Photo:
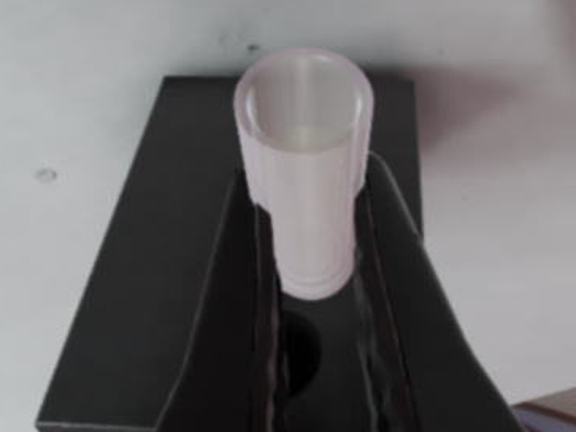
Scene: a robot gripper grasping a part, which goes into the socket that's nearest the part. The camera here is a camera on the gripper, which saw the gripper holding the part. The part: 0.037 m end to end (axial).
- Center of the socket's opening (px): [269, 352]
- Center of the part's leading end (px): [309, 254]
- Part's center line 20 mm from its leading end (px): [306, 182]
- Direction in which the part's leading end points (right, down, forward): [0.00, 0.52, 0.85]
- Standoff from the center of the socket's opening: 19.8 mm
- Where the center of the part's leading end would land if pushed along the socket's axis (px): [313, 328]
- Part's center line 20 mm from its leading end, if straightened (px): [304, 157]
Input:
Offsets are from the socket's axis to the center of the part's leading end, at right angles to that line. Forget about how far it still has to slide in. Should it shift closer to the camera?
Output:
Yes
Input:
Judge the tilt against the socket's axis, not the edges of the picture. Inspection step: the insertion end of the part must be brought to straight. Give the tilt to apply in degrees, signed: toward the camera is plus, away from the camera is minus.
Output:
12°
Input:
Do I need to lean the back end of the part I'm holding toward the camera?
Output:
No.
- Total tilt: 12°
